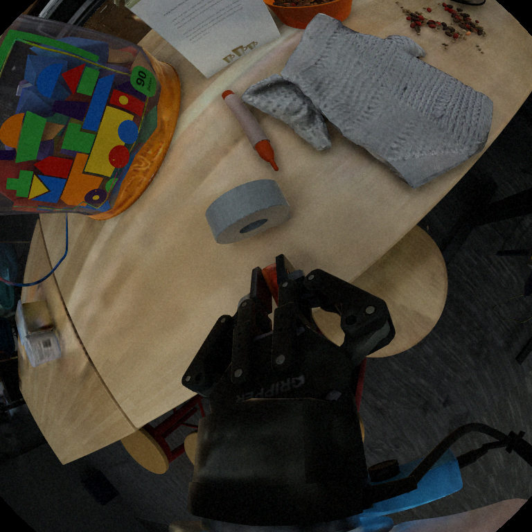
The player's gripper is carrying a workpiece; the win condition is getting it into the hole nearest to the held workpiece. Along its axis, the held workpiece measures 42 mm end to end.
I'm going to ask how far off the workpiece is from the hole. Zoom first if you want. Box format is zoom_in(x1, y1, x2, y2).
zoom_in(200, 180, 300, 280)
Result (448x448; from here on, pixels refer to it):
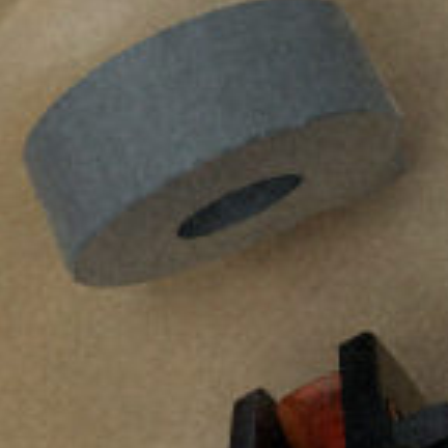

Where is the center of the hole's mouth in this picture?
(240, 206)

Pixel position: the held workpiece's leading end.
(323, 385)

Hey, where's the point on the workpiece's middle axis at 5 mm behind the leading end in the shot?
(334, 409)

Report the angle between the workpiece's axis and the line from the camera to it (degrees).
80°

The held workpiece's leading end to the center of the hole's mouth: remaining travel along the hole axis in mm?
33.5 mm

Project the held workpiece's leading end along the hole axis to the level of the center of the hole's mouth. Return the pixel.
(248, 223)

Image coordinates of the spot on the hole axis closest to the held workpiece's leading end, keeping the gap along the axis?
(321, 379)

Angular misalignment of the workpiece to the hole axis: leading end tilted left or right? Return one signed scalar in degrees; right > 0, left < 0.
1

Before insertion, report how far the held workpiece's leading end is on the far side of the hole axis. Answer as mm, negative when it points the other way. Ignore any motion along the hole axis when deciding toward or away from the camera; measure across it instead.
14.1

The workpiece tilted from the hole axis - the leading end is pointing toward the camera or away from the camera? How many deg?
Away, 6°
